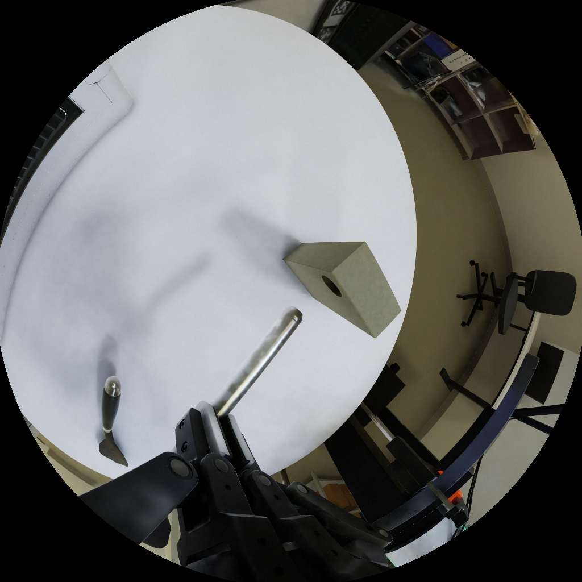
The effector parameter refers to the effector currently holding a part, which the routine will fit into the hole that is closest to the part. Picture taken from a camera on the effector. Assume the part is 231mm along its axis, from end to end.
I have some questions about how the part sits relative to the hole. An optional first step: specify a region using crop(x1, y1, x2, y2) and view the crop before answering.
crop(220, 250, 370, 400)
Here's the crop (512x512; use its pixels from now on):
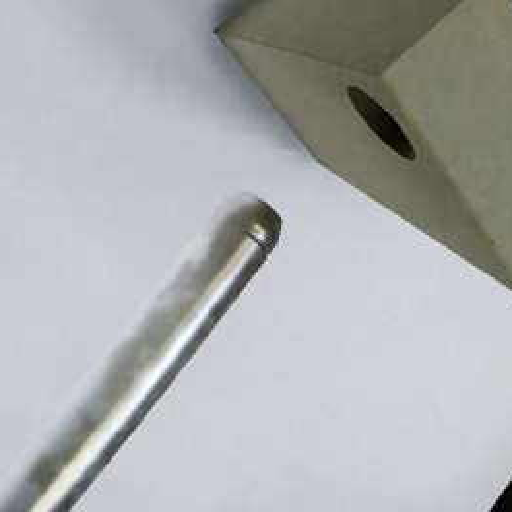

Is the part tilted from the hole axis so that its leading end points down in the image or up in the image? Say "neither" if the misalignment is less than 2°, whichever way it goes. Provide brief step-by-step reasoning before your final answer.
Leading end at (264, 202)
50 mm back along its center line: (64, 468)
If it were straight, that would be at (30, 402)
The difference has a component of 69.5 px down in the image
At about 6.58 px/mm, that's 69.5 / 6.58 = 10.6 mm
Its back end leans asin(10.6 / 50) = 12° that way, so its leading end points up in the image
Answer: up

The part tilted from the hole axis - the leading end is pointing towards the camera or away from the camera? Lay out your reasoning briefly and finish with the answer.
If it were straight, the part would be seen about 88° from end-on
It's seen about 72° from end-on
Its back end leans 88 - 72 = 16° towards the camera, so its leading end points away from the camera
Answer: away

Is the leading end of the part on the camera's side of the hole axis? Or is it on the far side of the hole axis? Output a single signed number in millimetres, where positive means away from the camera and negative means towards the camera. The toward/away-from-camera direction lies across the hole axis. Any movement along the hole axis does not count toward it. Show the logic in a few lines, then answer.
Leading end at (264, 202), hole at (380, 123)
Gap along the axis ≈ 21.7 mm
Pushed straight in, it lands at (368, 110)
Its miss has a component of 0.7 px away from the camera
Scale that way ≈ 1.46 px/mm
Offset = 0.7 / 1.46 = 0.5 mm
Answer: 0.5

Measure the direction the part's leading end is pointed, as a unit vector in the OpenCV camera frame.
[0.57, -0.74, 0.36]
